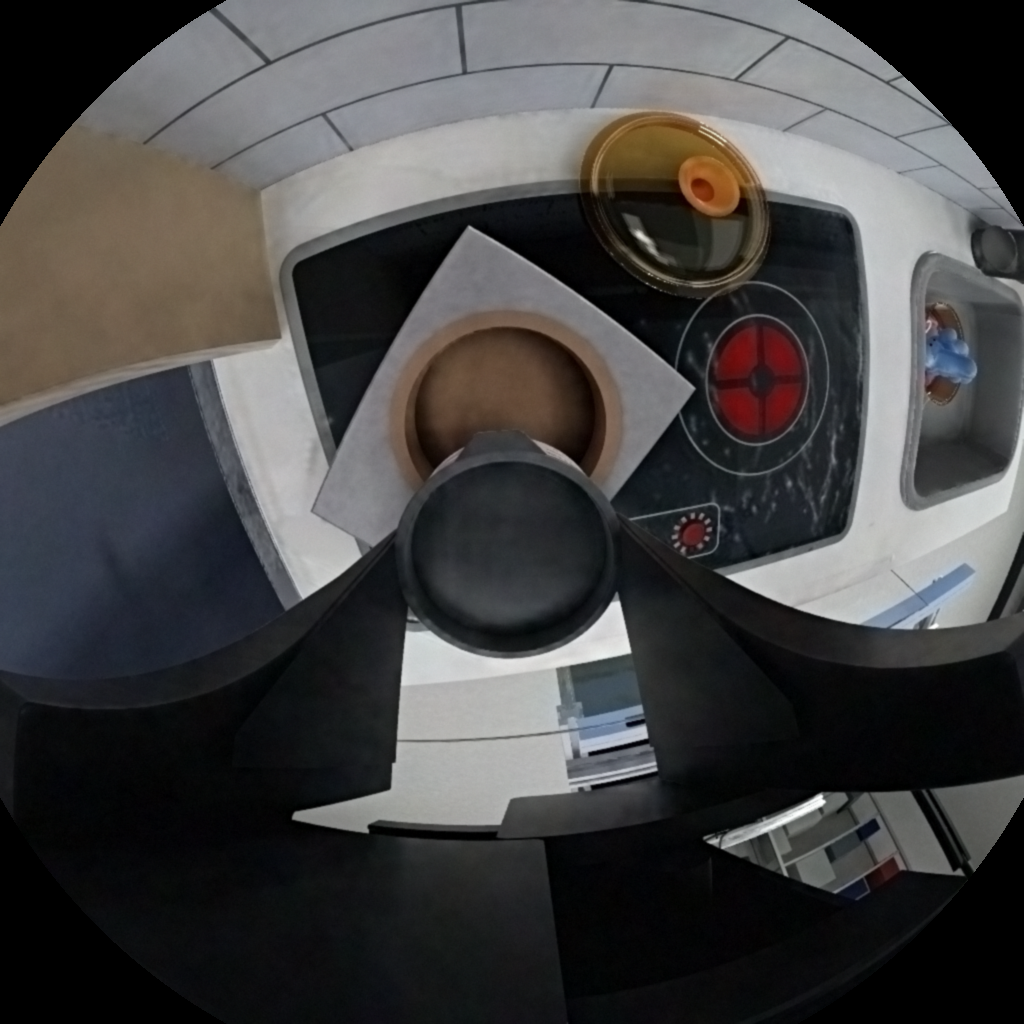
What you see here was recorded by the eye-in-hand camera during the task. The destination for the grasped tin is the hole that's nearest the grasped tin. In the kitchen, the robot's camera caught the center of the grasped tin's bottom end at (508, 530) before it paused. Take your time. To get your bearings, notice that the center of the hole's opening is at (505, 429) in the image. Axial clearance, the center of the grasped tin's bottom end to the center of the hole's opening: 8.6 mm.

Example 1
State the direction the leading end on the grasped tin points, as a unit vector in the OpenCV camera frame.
[-0.02, -0.32, 0.95]
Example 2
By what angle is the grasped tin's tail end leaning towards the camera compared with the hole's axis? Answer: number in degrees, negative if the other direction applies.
7
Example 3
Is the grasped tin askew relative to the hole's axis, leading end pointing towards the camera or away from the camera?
Away
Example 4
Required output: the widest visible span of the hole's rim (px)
201 px
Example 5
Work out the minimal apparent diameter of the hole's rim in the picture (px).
194 px
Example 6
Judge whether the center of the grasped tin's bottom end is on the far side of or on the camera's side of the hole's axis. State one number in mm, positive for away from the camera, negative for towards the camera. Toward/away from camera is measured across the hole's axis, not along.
33
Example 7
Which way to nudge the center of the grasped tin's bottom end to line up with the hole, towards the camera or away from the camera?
Towards
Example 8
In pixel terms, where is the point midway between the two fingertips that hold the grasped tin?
(504, 529)
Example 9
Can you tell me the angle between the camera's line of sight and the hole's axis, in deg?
14°
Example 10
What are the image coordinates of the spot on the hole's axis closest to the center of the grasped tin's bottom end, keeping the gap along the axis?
(506, 435)
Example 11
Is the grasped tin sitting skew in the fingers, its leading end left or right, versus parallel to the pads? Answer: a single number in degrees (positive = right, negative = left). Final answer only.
0
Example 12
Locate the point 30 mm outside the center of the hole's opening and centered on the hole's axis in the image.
(507, 456)
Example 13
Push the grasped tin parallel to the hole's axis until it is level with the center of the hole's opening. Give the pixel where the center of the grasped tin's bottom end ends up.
(507, 519)
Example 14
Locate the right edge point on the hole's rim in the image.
(606, 426)
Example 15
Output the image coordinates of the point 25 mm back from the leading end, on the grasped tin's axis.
(509, 562)
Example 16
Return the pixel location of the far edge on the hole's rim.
(509, 521)
